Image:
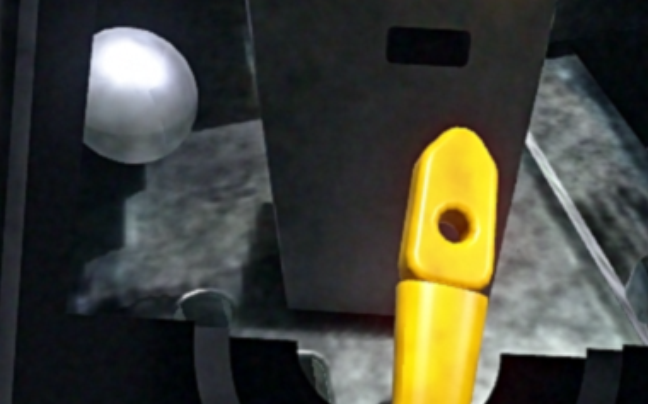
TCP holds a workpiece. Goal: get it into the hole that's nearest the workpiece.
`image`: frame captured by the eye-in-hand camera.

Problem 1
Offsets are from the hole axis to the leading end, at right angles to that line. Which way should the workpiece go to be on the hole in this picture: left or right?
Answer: left
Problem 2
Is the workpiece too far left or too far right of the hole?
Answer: right
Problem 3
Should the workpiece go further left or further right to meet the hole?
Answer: left
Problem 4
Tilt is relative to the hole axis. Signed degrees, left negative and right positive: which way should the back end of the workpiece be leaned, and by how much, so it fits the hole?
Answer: +4°
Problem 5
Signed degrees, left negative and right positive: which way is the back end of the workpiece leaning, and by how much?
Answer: -4°
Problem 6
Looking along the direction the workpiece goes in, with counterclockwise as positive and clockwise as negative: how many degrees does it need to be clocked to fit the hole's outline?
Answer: 16°
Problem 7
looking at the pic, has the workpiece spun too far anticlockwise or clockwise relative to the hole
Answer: clockwise
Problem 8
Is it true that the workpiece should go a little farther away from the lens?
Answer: No
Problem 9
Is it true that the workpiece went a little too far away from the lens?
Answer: Yes
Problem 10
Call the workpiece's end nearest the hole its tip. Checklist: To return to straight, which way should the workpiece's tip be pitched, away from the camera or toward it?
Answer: The tip should be pitched 19° away from the camera.
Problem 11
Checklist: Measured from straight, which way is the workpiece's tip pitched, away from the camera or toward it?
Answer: The tip is pitched 19° toward the camera.
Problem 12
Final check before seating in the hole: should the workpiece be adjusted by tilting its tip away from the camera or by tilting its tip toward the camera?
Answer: It should be adjusted by tilting its tip 19° away from the camera.
